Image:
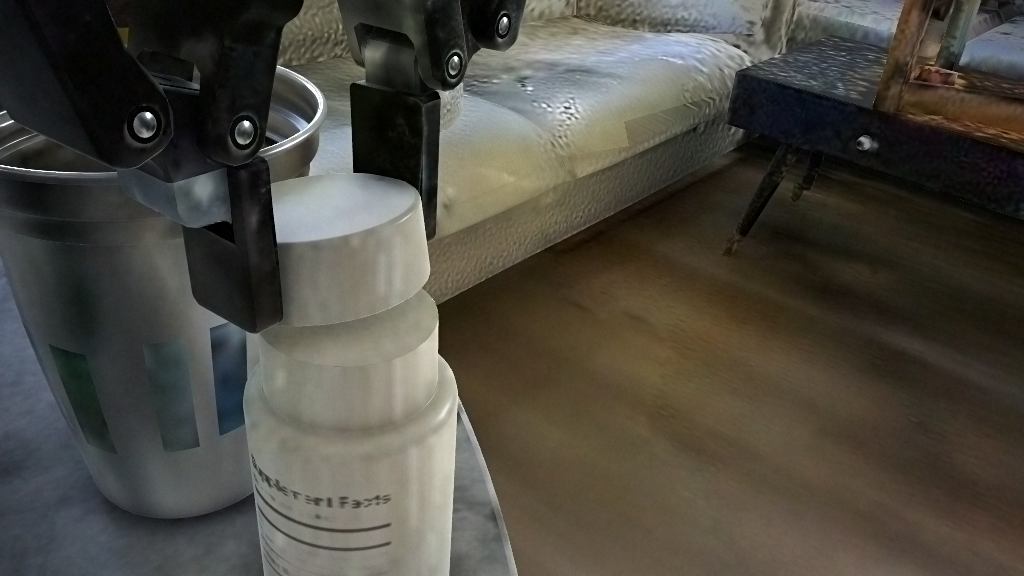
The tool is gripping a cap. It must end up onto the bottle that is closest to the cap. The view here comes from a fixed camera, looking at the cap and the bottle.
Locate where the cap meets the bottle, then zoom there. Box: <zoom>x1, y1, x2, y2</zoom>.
<zoom>180, 140, 560, 520</zoom>
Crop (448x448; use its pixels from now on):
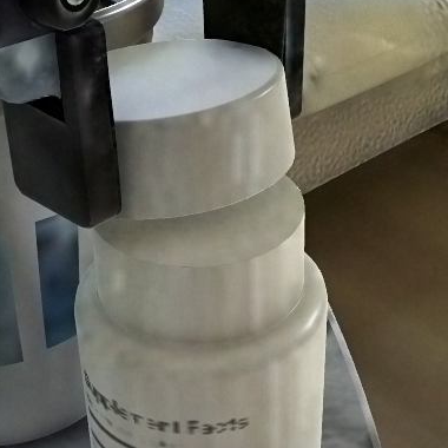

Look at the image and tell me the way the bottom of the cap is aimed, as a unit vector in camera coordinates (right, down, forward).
[0.07, 0.90, 0.43]

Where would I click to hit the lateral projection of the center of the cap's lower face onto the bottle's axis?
x=197, y=176

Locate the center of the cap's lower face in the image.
x=177, y=165

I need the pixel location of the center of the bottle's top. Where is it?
x=198, y=203

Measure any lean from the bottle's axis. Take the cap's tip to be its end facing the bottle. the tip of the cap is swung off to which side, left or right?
right

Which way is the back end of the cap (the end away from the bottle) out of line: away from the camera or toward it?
Away from the camera

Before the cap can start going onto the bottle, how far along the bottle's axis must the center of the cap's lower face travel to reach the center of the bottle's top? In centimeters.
0.6 cm

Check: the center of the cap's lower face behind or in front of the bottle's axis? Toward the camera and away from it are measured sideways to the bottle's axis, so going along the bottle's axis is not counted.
Behind

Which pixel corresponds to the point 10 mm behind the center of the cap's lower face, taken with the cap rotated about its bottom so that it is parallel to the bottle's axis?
x=175, y=120

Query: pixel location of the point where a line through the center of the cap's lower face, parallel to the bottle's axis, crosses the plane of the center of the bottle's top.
x=178, y=192

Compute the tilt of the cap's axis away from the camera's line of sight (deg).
66.3
